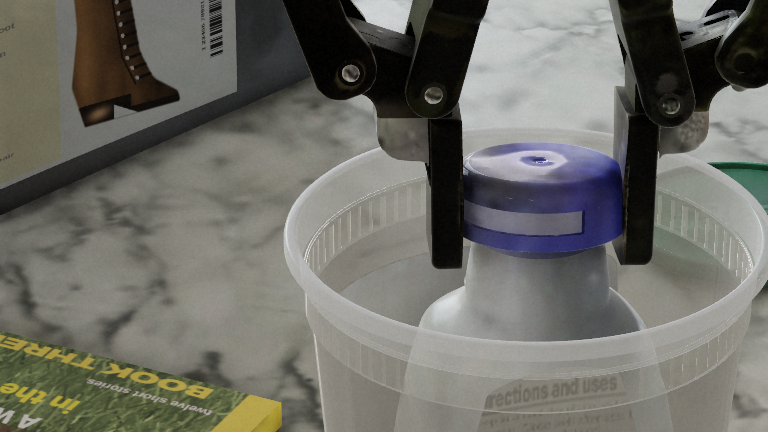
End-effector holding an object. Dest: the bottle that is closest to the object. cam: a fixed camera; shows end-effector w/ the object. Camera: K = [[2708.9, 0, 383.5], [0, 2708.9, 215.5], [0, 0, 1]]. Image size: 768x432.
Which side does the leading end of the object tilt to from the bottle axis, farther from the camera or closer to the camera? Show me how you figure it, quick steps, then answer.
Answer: Leading end at (538, 225)
10 mm back along its center line: (539, 184)
If it were straight, that would be at (539, 186)
The difference has a component of 2.9 px farther from the camera
At about 1.9 px/mm, that's 2.9 / 1.9 = 1.5 mm
Its tail end leans asin(1.5 / 10) = 9° that way, so its leading end points closer to the camera
Answer: Closer
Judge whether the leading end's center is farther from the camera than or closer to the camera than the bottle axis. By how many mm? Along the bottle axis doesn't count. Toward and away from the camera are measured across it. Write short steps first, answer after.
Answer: Leading end at (538, 225), bottle at (538, 229)
Gap along the axis ≈ 3.6 mm
Pushed straight on, it lands at (538, 239)
Its miss has a component of 9.8 px closer to the camera
Scale that way ≈ 1.94 px/mm
Offset = 9.8 / 1.94 = 5.1 mm
Answer: 5.1 mm closer
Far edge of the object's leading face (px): (538, 199)
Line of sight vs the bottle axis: 63 degrees
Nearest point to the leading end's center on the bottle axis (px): (538, 215)
